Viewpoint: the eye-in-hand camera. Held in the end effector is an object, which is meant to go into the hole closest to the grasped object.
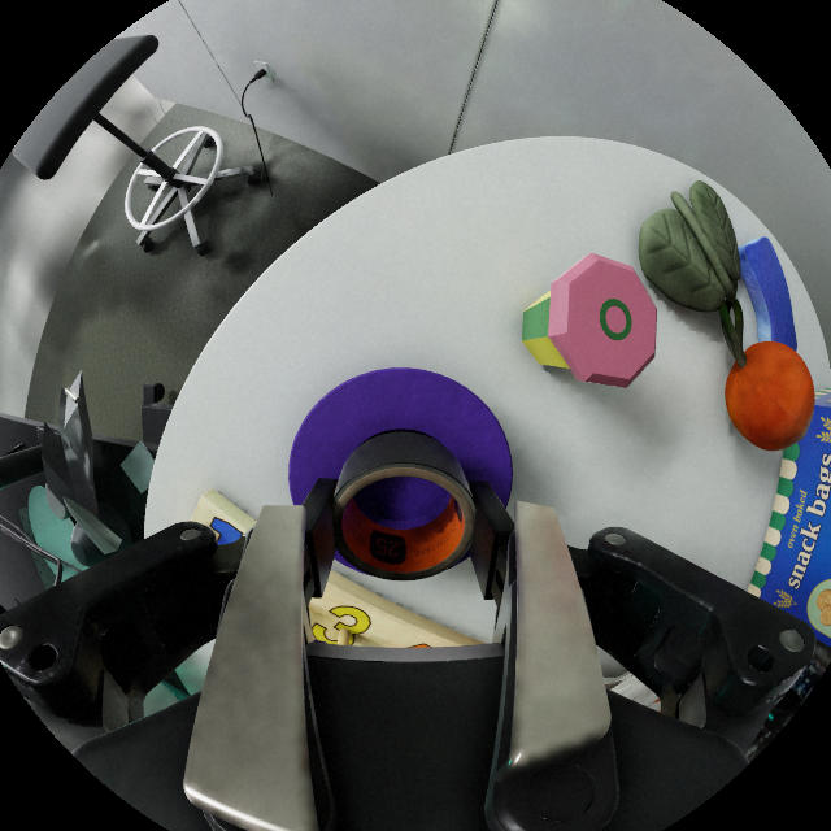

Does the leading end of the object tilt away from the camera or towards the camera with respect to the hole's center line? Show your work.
If it were straight, the object would be seen about 21° from end-on
It's seen about 29° from end-on
Its rear end leans 29 - 21 = 8° away from the camera, so its leading end points towards the camera
Final answer: Towards

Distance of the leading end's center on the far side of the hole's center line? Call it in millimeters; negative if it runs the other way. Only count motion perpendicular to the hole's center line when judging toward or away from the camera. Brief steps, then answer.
Leading end at (401, 489), hole at (401, 485)
Gap along the axis ≈ 9.9 mm
Pushed straight in, it lands at (401, 480)
Its miss has a component of 5.6 px towards the camera
Scale that way ≈ 2.33 px/mm
Offset = 5.6 / 2.33 = 2.4 mm
Final answer: -2.4

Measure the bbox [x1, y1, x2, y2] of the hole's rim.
[342, 429, 459, 536]

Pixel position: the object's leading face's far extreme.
(405, 538)

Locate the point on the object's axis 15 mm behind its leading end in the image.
(401, 510)

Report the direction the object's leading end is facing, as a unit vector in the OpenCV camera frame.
[-0.04, -0.29, 0.96]

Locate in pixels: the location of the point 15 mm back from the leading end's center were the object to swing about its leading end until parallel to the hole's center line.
(402, 505)

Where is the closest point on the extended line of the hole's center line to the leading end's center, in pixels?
(401, 494)
